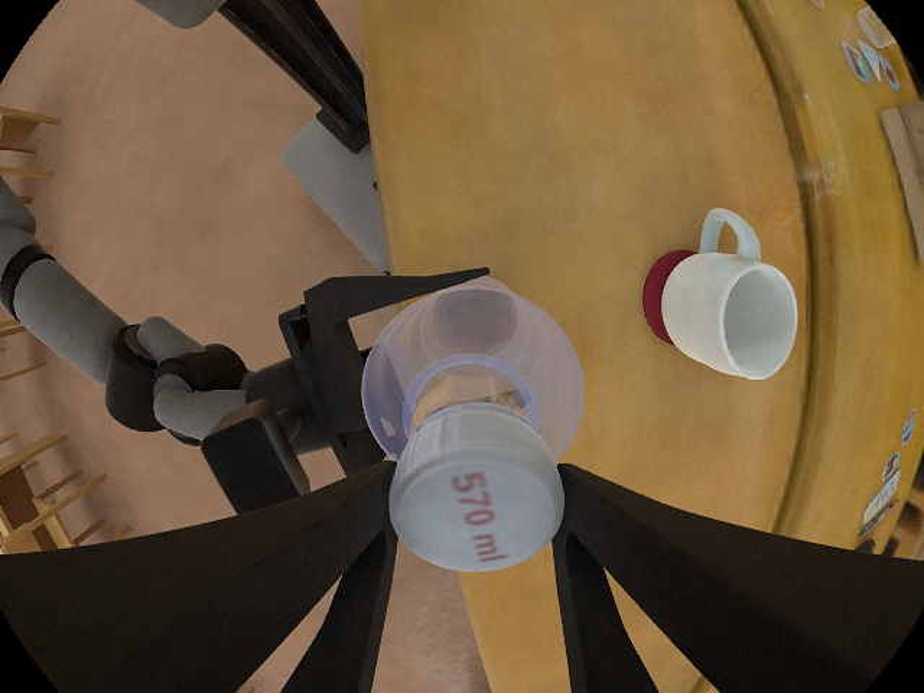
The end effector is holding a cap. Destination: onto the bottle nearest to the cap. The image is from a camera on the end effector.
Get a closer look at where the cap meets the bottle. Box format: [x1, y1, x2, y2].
[340, 300, 600, 560]
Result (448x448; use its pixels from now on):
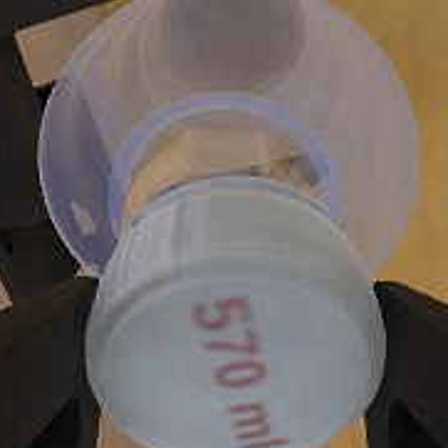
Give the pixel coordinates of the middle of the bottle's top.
[219, 257]
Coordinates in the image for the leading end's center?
[234, 283]
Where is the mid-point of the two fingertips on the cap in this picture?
[235, 326]
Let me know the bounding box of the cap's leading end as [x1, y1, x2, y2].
[111, 173, 356, 372]
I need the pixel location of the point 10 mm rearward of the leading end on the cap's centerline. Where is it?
[235, 332]
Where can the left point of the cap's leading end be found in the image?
[111, 278]
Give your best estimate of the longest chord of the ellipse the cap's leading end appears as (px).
245
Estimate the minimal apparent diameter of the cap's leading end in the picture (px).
198
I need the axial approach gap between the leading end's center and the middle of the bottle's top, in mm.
2
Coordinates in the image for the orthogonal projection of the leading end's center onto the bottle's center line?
[218, 264]
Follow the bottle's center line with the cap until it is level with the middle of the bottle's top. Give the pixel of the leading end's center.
[234, 276]
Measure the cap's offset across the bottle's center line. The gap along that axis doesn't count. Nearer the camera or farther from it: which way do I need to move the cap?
Nearer the camera.
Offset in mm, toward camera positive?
-3 mm
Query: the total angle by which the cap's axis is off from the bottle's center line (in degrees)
5
